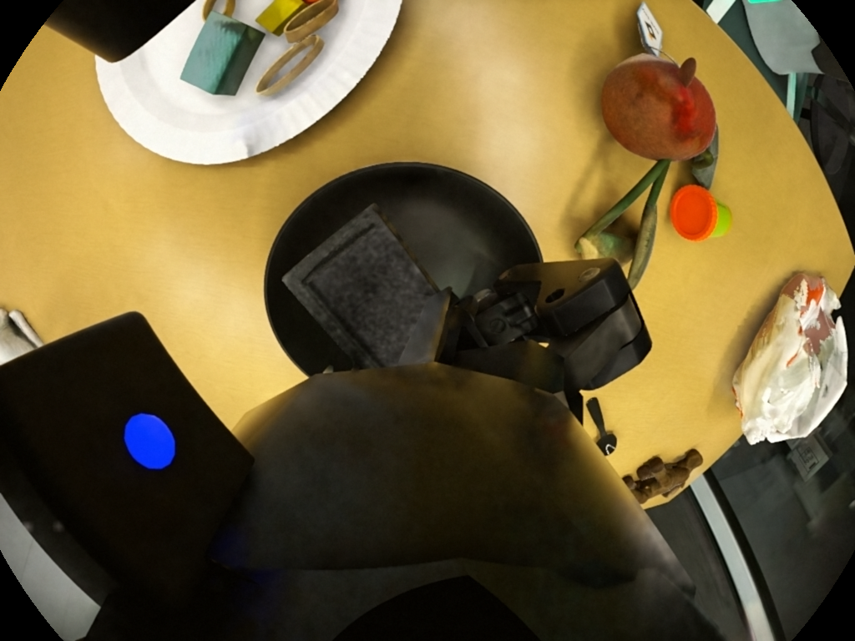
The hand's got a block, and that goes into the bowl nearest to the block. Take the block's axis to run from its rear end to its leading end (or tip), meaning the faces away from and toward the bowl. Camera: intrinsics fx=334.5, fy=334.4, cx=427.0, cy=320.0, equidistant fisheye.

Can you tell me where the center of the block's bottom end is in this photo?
[409, 326]
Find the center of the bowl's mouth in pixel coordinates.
[406, 312]
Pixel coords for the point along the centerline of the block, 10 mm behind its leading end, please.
[410, 333]
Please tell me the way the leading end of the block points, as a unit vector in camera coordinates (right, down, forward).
[-0.11, -0.37, 0.92]
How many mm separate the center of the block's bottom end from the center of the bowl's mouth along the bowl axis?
16.3 mm
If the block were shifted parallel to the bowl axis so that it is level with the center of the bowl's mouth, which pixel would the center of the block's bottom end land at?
[408, 309]
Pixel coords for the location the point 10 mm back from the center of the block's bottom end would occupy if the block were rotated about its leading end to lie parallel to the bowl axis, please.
[410, 337]
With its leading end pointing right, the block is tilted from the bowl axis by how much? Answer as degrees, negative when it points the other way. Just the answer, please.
-1.9
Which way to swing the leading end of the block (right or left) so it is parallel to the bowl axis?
right
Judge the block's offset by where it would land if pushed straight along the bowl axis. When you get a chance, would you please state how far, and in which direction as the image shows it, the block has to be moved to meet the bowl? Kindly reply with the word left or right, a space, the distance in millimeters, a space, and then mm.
left 1.1 mm
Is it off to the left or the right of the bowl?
right
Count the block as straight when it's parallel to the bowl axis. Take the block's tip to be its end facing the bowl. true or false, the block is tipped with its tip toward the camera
false
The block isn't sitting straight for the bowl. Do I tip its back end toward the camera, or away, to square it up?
Away
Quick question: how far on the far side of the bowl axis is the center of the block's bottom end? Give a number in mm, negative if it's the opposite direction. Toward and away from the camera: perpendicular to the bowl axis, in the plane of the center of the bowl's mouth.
-1.9
